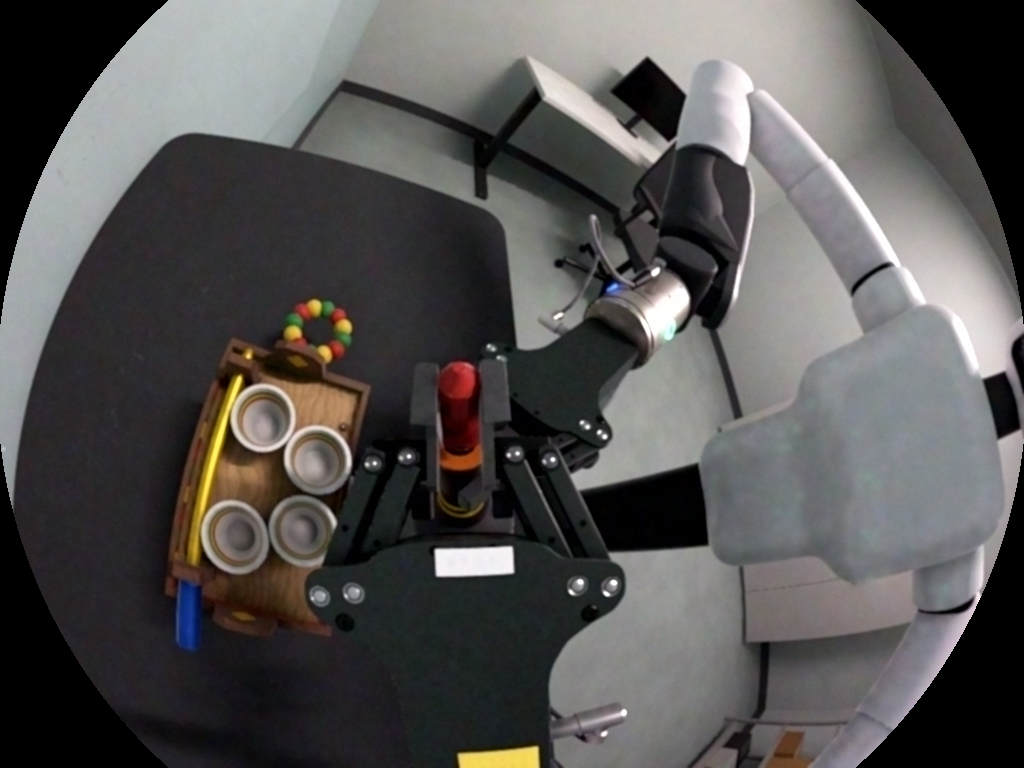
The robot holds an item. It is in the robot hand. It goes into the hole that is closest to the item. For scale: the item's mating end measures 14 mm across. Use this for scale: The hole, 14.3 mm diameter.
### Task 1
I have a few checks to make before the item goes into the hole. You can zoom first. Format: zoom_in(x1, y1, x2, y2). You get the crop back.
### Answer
zoom_in(360, 340, 520, 500)
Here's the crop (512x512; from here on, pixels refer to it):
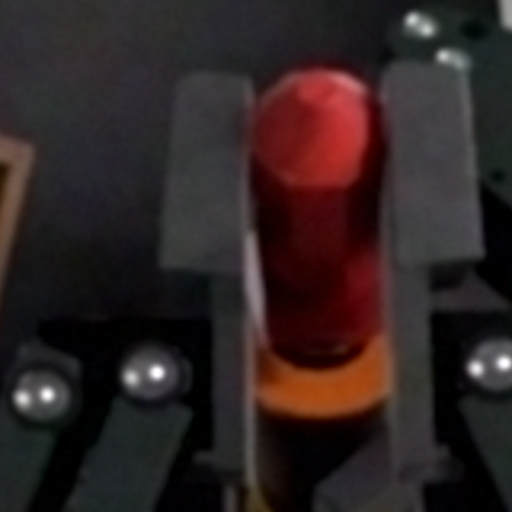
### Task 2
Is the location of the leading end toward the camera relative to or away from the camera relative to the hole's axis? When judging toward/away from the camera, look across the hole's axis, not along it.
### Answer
toward
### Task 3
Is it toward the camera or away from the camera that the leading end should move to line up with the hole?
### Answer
away
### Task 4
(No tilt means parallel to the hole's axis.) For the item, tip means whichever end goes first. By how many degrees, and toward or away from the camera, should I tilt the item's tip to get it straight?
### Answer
7 degrees, toward the camera.
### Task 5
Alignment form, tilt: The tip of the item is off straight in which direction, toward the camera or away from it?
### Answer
The tip is off straight by 7° away from the camera.
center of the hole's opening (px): [316, 322]
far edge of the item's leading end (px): [319, 264]
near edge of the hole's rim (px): [318, 370]
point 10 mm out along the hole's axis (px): [314, 279]
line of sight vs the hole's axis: 32 deg
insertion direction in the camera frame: [-0.10, 0.66, 0.74]
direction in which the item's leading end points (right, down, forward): [-0.11, 0.57, 0.81]
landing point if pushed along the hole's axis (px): [322, 345]
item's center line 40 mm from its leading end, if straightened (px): [316, 87]
